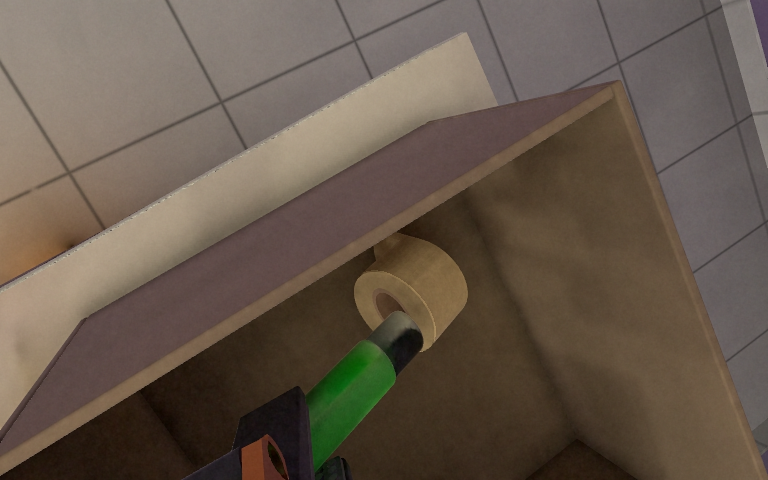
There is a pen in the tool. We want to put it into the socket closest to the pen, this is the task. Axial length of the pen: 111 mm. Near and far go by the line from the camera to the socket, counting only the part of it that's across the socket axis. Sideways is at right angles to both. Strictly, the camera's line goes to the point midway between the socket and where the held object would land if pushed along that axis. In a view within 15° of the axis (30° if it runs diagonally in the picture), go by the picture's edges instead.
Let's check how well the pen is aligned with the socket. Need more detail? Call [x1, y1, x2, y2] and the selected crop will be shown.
[260, 180, 530, 450]
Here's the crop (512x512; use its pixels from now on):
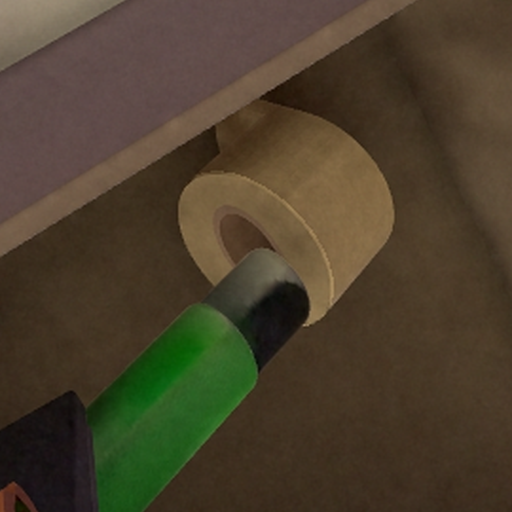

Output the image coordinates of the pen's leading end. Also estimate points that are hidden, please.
(283, 281)

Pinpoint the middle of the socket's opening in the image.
(251, 252)

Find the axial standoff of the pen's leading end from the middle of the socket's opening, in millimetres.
14

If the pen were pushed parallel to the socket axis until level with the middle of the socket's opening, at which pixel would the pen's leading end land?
(319, 242)

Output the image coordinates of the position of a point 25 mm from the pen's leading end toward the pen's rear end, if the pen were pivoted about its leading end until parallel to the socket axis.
(210, 361)

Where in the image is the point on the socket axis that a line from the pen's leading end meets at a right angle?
(215, 289)

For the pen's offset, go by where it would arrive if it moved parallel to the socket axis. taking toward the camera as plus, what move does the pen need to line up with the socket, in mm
-20 mm

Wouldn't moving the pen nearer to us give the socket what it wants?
No

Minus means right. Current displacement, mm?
-9 mm

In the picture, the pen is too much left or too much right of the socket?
Too much right

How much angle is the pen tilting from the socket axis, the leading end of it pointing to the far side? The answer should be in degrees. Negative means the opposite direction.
-1

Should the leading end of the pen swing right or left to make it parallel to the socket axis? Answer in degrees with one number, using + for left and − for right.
1

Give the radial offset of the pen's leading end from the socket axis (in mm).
22
